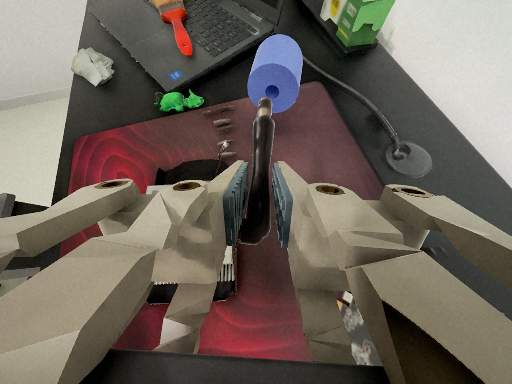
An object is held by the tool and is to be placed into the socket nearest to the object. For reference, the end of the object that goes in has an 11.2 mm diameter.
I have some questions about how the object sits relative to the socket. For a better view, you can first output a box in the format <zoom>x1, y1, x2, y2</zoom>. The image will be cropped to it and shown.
<zoom>180, 0, 350, 170</zoom>
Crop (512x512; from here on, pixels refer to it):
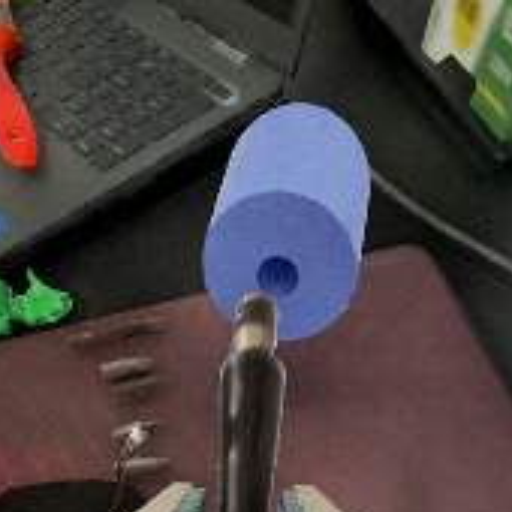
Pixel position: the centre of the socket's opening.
(277, 277)
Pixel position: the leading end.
(257, 307)
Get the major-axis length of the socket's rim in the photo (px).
43
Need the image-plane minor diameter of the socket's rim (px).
40
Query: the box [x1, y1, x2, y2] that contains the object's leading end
[237, 289, 276, 324]
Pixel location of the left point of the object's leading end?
(237, 304)
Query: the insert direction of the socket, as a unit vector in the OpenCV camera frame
[0.19, -0.93, 0.32]
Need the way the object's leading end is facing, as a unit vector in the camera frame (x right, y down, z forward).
[0.08, -0.93, 0.35]
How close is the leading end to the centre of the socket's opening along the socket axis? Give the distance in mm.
37 mm
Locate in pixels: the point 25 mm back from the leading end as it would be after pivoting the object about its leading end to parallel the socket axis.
(239, 381)
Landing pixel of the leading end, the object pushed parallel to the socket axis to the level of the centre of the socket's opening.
(278, 215)
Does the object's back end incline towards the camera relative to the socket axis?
yes
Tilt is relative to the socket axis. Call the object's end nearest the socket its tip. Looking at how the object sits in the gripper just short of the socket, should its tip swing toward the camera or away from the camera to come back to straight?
Its tip should swing 2° toward the camera.
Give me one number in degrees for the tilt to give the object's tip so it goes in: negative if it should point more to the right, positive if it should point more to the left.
-6°
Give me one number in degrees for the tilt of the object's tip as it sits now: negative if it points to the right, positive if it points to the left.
+6°
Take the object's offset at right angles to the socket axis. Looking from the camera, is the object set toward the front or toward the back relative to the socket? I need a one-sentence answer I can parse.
It is set toward the front.
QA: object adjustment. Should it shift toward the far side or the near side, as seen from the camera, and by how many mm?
Far side, 19 mm
